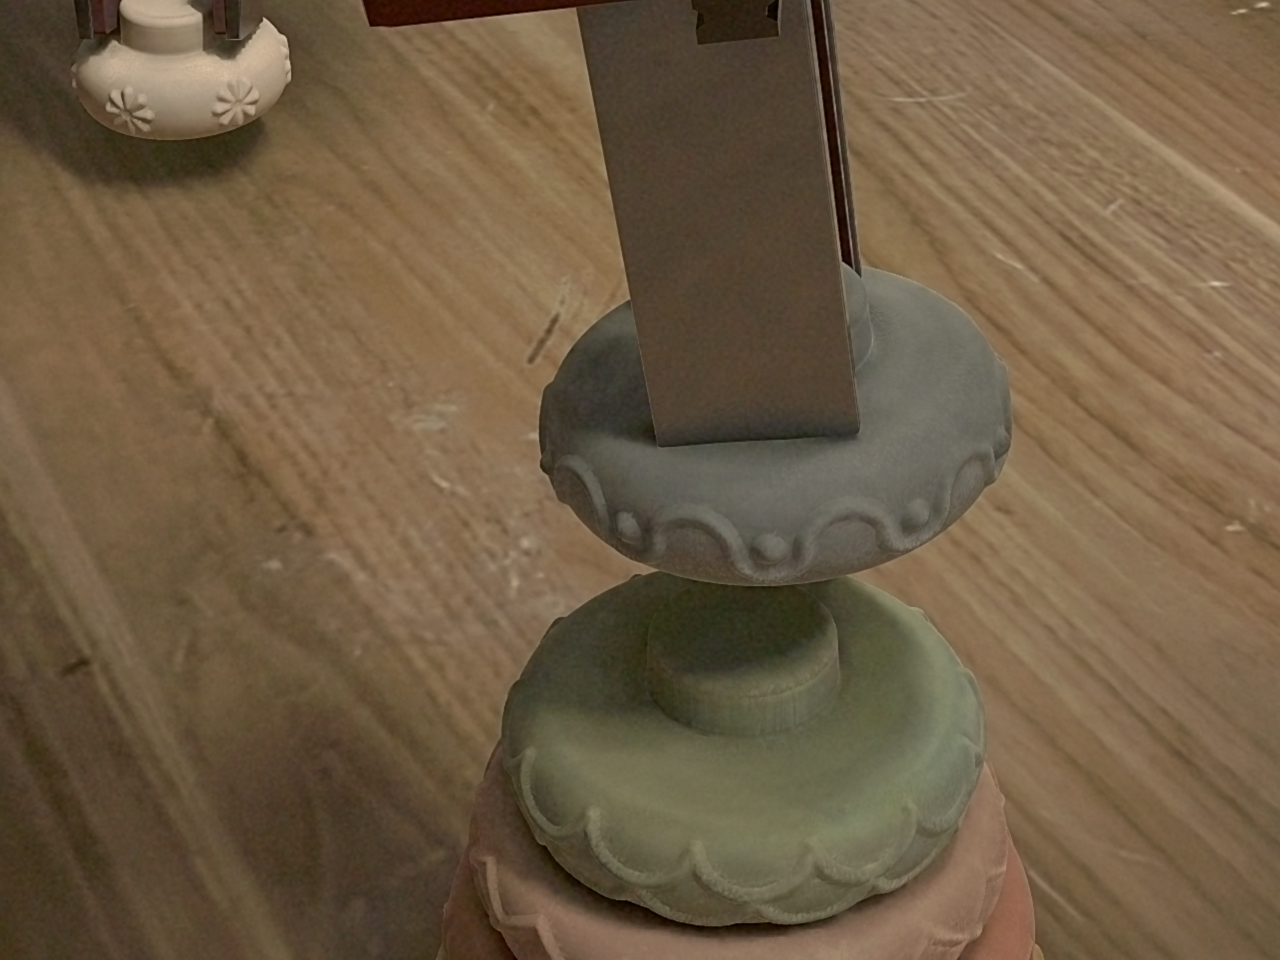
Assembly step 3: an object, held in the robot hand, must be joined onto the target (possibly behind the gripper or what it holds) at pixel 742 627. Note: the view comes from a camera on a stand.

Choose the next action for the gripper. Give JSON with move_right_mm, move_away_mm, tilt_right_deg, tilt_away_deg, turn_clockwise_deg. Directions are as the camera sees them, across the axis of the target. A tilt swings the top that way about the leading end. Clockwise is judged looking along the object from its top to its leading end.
{"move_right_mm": -4.9, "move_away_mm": -5.0, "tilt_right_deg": 4, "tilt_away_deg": 0, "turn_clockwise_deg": 0}

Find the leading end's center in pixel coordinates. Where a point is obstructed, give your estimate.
(779, 468)

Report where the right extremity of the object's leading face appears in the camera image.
(989, 455)

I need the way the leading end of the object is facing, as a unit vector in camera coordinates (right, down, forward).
[0.10, 0.82, 0.56]

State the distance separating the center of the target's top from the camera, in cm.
34.8 cm

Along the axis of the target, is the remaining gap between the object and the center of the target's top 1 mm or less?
no

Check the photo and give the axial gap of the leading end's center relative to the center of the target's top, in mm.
23 mm

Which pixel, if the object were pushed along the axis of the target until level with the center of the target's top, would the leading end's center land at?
(778, 604)
